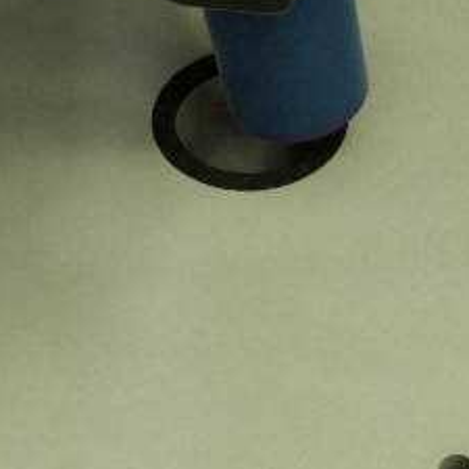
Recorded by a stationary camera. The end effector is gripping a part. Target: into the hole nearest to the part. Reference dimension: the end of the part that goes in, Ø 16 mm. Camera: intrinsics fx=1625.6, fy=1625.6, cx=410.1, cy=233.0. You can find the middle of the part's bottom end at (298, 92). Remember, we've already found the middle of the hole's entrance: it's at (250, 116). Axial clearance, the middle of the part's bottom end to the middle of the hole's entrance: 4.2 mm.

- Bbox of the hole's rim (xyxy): [174, 63, 325, 173]
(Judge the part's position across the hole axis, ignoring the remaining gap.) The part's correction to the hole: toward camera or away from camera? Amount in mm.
Away from camera, 1 mm.
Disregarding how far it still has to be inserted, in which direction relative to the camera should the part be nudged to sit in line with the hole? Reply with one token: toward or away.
away
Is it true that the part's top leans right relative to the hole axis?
No
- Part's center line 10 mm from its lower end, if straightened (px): (296, 27)
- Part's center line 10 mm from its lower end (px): (284, 27)
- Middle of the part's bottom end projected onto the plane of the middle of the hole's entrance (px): (299, 118)
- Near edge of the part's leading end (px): (301, 145)
